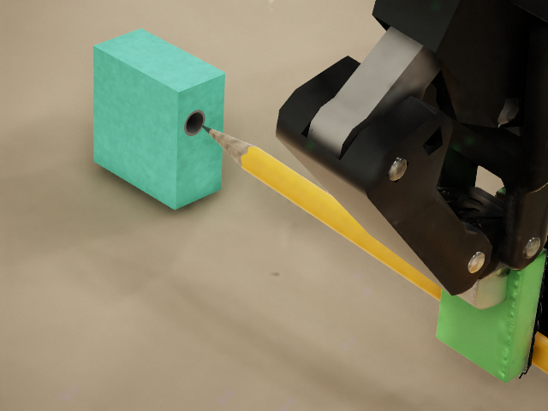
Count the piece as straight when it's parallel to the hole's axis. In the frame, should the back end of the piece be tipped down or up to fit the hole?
up

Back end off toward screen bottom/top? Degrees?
Toward screen bottom, 3.7°

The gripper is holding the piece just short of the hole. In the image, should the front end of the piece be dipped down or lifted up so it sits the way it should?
down
